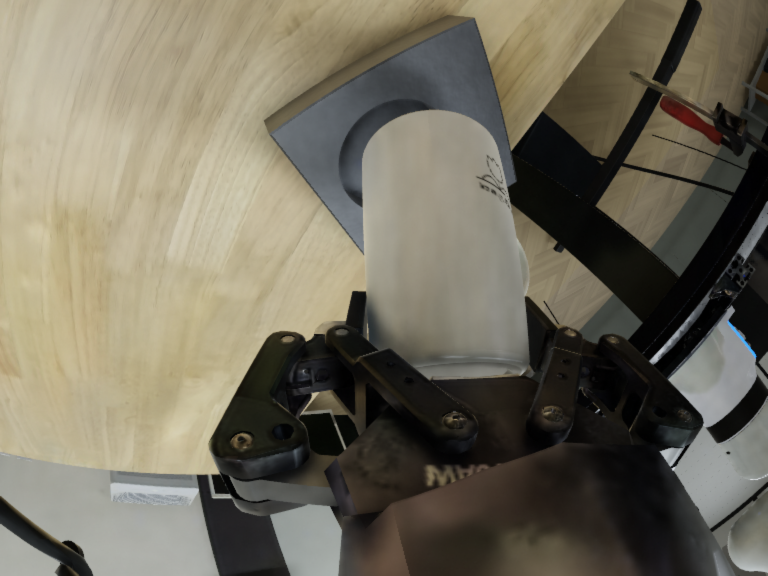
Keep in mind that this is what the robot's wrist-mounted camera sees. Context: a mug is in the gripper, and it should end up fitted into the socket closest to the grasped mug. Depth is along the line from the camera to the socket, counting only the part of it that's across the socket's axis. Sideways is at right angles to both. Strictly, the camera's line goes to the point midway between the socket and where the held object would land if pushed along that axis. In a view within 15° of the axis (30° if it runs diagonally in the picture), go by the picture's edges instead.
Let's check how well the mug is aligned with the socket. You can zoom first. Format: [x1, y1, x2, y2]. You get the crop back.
[220, 40, 670, 490]
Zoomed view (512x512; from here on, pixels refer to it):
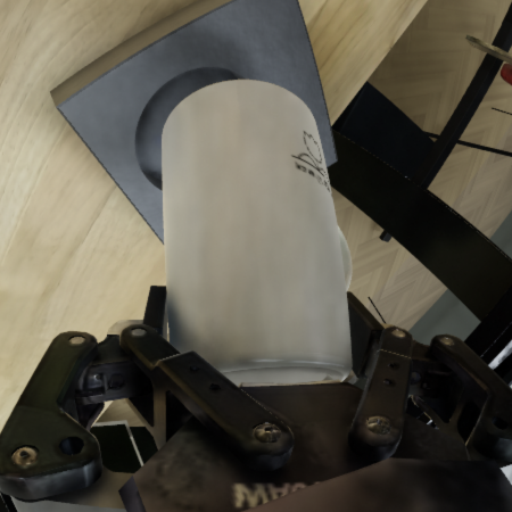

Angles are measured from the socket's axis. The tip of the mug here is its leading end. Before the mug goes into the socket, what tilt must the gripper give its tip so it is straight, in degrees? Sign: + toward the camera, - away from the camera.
+4.0°

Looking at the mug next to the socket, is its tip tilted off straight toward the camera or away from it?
Its tip is tilted off away from the camera.

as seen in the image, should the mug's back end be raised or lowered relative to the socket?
it should be raised.

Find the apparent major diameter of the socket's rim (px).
141

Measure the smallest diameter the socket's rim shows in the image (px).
117

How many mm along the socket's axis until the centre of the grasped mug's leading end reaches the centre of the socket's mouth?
33.4 mm

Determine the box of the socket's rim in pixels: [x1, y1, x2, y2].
[134, 67, 264, 196]

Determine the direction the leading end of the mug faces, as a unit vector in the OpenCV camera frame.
[0.00, -0.89, 0.45]

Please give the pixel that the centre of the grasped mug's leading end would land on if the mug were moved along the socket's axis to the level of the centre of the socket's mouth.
(212, 120)

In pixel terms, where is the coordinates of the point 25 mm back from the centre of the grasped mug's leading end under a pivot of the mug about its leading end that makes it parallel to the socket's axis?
(264, 162)

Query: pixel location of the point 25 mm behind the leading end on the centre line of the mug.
(244, 176)

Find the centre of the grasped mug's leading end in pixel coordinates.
(239, 142)

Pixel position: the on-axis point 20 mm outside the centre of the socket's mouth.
(218, 149)

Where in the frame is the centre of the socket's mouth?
(203, 135)
